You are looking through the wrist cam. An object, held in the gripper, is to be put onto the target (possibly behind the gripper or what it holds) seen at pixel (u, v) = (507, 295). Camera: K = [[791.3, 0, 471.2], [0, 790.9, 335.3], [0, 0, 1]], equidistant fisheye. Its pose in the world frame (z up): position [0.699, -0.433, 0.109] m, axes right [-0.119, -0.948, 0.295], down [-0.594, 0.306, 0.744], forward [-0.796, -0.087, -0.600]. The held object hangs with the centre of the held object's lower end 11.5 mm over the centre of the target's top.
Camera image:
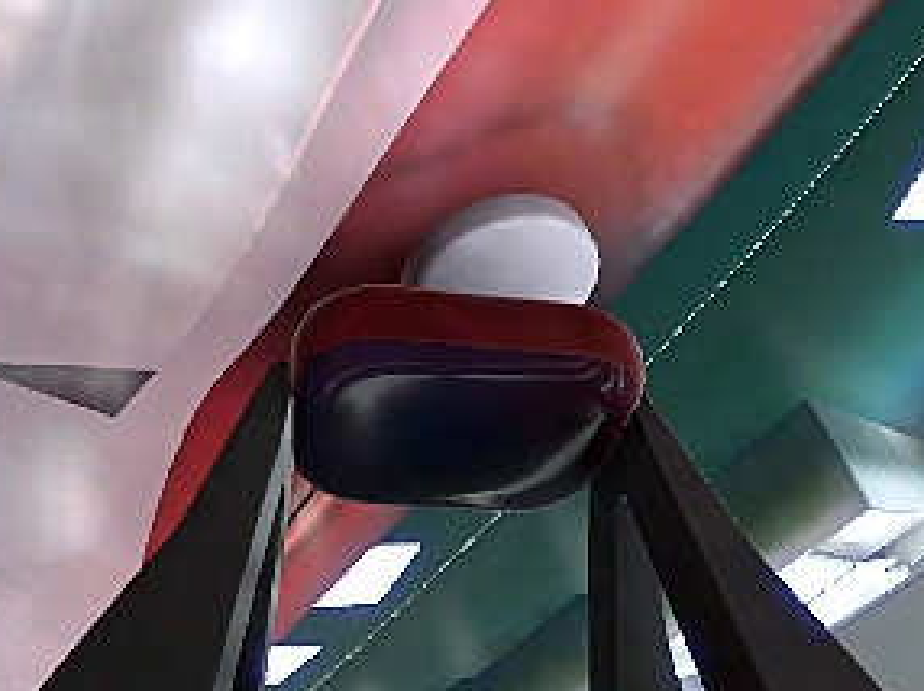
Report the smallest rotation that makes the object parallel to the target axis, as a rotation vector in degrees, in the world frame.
[15, -3, 0]
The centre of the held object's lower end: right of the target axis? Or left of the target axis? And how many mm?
left, 11 mm
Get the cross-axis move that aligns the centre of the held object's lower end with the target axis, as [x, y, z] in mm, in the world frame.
[-1.2, -11.2, 0.0]
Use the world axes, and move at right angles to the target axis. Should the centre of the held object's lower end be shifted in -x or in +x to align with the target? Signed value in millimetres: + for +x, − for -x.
-1
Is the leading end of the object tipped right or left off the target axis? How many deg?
right, 14°
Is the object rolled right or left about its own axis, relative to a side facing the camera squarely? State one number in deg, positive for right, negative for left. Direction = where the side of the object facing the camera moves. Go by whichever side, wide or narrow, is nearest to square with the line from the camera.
+10
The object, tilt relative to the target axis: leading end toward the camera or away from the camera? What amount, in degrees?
away, 5°
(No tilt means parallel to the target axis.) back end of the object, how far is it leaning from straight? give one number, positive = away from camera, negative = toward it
-5°
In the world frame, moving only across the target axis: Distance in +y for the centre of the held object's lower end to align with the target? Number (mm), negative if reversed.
-11
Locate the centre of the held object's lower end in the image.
[456, 375]
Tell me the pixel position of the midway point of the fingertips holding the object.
[453, 400]
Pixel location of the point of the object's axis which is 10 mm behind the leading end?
[458, 437]
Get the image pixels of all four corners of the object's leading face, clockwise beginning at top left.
[313, 268], [637, 300], [561, 452], [308, 435]
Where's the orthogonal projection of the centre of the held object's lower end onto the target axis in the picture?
[534, 354]
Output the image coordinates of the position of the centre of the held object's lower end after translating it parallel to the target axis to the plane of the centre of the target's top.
[433, 313]
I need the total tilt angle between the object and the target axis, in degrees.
15°
